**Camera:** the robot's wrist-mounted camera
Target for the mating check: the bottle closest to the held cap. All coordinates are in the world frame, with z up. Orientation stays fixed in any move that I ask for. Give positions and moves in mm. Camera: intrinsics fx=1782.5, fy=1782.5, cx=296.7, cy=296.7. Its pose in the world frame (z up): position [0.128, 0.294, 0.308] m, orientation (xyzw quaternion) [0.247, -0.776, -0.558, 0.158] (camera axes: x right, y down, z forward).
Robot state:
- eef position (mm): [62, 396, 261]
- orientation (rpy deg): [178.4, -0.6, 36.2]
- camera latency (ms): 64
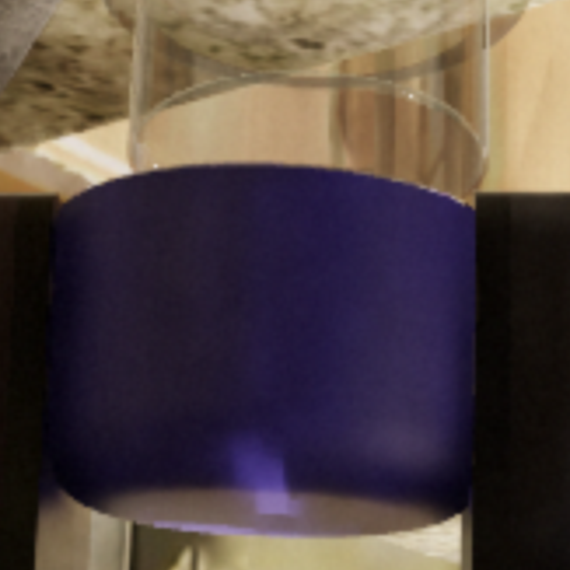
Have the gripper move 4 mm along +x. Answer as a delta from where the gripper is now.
[4, 0, 0]
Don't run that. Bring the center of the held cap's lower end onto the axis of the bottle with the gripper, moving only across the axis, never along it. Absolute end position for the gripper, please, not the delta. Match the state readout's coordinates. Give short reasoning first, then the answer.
Now at [62, 396, 261]
Move by [0, -3, 0]
x: 62 + 0 = 62
y: 396 - 3 = 393
z: 261 + 0 = 261
Answer: [62, 393, 261]
